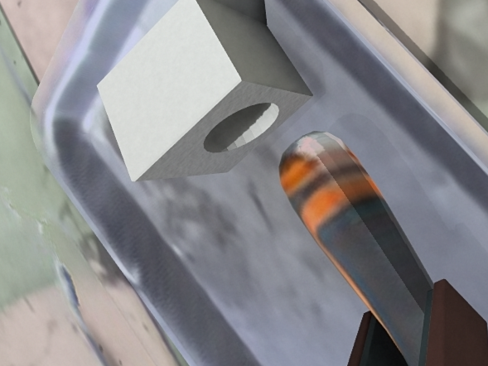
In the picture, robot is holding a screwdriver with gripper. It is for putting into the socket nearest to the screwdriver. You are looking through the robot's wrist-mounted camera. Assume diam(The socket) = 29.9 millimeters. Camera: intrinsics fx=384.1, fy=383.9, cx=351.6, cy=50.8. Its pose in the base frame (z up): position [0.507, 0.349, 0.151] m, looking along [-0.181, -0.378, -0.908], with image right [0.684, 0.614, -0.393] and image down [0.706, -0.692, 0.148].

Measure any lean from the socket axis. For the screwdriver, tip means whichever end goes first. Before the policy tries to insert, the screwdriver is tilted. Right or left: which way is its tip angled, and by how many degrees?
Left, 4 degrees

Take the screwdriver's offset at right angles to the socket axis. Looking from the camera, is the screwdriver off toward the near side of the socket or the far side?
Near side

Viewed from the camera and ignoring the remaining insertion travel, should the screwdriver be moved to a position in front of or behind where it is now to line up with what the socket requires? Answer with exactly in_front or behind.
behind

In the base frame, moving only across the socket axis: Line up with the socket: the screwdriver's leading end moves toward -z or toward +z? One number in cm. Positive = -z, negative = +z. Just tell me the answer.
-0.7

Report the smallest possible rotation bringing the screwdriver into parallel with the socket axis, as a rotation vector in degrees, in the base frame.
[-2, -13, 6]

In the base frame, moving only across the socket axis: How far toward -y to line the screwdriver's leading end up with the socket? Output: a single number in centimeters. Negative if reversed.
1.3

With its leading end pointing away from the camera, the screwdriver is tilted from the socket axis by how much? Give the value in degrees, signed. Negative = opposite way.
-14

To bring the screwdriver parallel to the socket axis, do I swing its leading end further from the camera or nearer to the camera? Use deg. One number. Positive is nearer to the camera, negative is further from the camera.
-14

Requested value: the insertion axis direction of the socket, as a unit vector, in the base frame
[-0.96, 0.00, -0.27]

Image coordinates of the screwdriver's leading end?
[296, 140]

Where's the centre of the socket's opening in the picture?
[243, 128]

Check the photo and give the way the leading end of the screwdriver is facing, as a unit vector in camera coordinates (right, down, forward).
[-0.59, -0.79, 0.18]

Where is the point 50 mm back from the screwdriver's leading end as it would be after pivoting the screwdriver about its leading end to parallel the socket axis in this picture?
[377, 272]

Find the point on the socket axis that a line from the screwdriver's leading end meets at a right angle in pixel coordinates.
[262, 164]

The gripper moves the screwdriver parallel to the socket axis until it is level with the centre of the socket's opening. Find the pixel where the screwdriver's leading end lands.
[275, 105]
